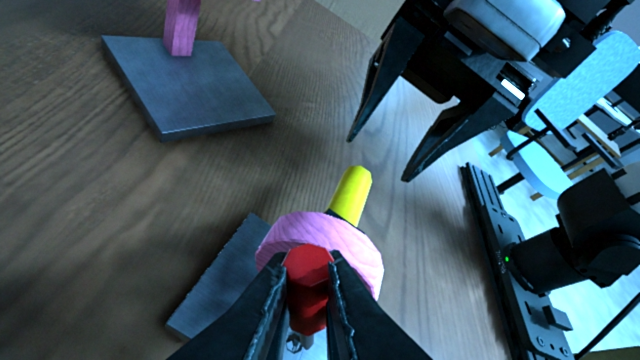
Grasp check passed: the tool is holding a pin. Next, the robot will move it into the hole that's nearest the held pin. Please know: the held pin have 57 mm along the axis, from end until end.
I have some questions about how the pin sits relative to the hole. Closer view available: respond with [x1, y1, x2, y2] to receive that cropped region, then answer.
[280, 260, 380, 360]
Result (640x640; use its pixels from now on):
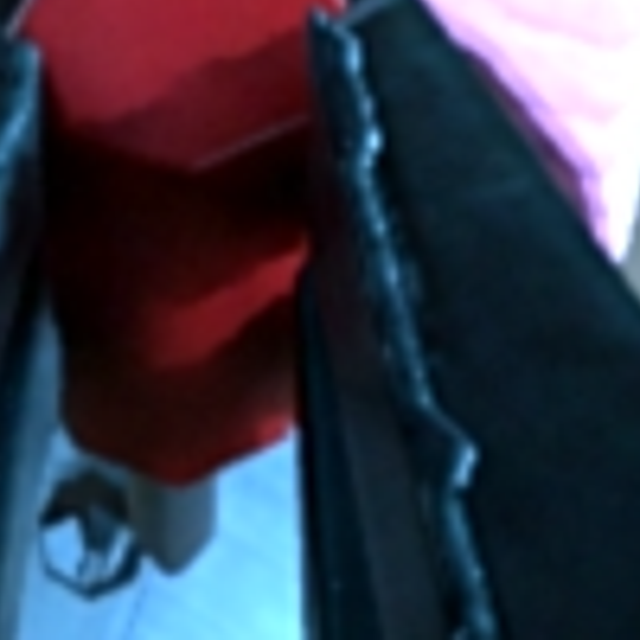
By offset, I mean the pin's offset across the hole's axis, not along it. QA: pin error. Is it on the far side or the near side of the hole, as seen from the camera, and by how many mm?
Near side, 1.9 mm
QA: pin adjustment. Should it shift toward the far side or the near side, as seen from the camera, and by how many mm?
Far side, 1.9 mm
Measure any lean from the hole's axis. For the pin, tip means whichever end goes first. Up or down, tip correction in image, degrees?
Up 21°
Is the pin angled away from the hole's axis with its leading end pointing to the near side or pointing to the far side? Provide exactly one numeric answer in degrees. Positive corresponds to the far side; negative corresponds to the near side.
19
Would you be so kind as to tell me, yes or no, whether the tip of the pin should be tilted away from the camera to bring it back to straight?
No
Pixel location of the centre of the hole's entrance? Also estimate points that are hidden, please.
(93, 523)
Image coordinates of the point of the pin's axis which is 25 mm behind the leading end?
(177, 364)
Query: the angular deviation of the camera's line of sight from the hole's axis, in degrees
26
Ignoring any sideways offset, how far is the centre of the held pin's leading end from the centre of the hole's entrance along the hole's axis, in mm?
13.9 mm
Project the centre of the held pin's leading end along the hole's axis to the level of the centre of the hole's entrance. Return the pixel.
(85, 591)
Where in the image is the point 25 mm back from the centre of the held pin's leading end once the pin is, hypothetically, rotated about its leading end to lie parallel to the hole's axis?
(370, 481)
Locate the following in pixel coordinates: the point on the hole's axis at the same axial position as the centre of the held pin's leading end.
(179, 485)
